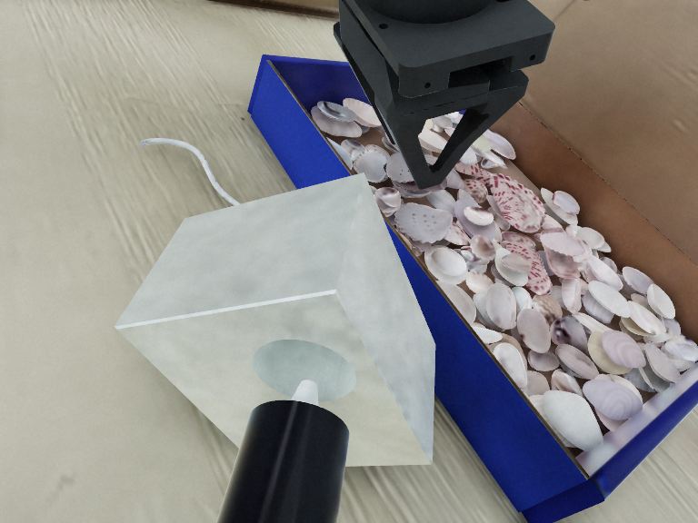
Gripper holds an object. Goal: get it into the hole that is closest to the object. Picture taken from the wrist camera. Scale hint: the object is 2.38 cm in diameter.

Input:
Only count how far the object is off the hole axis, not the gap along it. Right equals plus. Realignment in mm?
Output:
-2 mm

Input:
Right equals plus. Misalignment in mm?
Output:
2 mm

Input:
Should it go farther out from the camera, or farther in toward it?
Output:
Farther in toward the camera, 2 mm.
